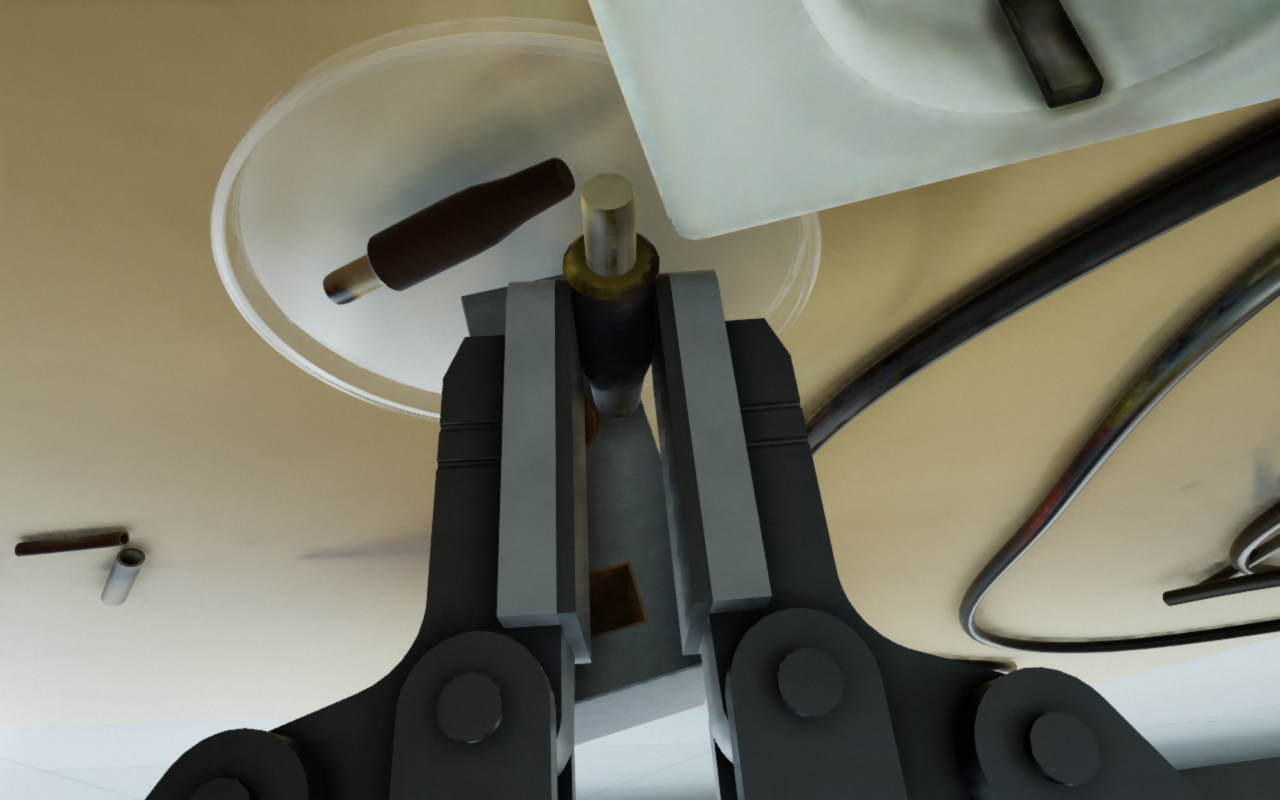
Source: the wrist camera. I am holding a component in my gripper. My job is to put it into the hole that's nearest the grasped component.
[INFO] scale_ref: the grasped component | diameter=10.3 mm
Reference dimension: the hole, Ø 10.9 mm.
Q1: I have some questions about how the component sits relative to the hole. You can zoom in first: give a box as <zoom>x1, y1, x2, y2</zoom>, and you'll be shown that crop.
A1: <zoom>490, 190, 840, 540</zoom>
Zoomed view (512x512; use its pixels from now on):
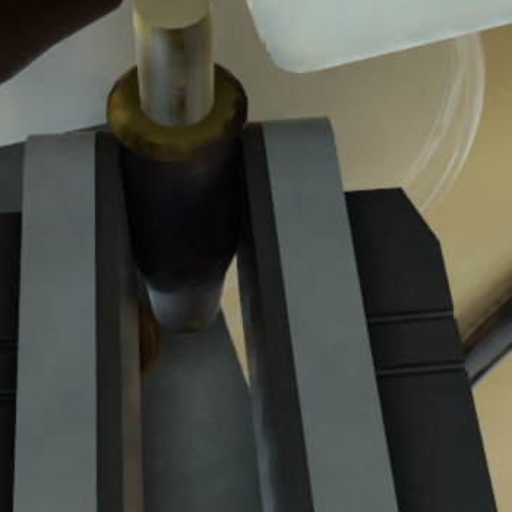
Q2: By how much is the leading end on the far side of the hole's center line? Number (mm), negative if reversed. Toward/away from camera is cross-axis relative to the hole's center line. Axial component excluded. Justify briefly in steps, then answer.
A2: Leading end at (186, 307), hole at (100, 341)
Gap along the axis ≈ 8.7 mm
Pushed straight in, it lands at (186, 351)
Its miss has a component of 16.9 px towards the camera
Scale that way ≈ 8.79 px/mm
Offset = 16.9 / 8.79 = 1.9 mm
Answer: -1.9
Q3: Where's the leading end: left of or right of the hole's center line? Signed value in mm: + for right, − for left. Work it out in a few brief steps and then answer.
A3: Leading end at (186, 307), hole at (100, 341)
Gap along the axis ≈ 8.7 mm
Pushed straight in, it lands at (186, 351)
Its miss has a component of 85.5 px right
Scale that way ≈ 9.99 px/mm
Offset = 85.5 / 9.99 = 8.6 mm
Answer: 8.6
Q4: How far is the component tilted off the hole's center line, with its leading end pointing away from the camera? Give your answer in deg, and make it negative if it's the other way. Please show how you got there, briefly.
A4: If it were straight, the component would be seen about 30° from end-on
It's seen about 32° from end-on
Its back end leans 32 - 30 = 2° away from the camera, so its leading end points towards the camera
Answer: -2
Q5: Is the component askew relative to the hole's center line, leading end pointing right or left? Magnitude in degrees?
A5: 1 degree right
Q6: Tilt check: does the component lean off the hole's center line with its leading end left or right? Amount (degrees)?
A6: 1 degree right
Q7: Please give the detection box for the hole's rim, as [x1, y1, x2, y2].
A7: [45, 294, 154, 390]
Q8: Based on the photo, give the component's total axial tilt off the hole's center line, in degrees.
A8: 2
